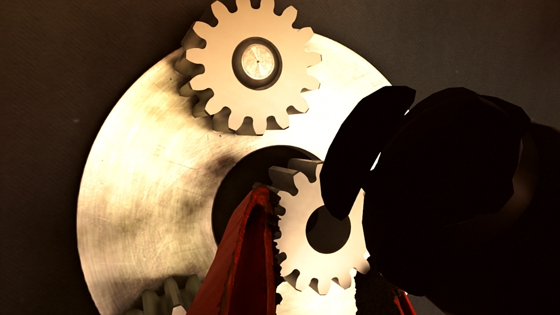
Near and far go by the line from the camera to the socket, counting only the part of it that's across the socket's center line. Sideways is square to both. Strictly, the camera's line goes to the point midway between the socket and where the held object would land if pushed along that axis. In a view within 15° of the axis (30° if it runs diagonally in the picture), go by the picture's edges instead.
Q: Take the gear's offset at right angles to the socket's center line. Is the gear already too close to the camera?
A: No
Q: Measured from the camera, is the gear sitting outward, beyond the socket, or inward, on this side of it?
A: Outward
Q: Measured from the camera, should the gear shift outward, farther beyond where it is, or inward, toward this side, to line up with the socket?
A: Inward
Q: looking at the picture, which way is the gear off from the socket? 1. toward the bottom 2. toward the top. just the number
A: 2
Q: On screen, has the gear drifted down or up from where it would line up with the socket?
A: Up
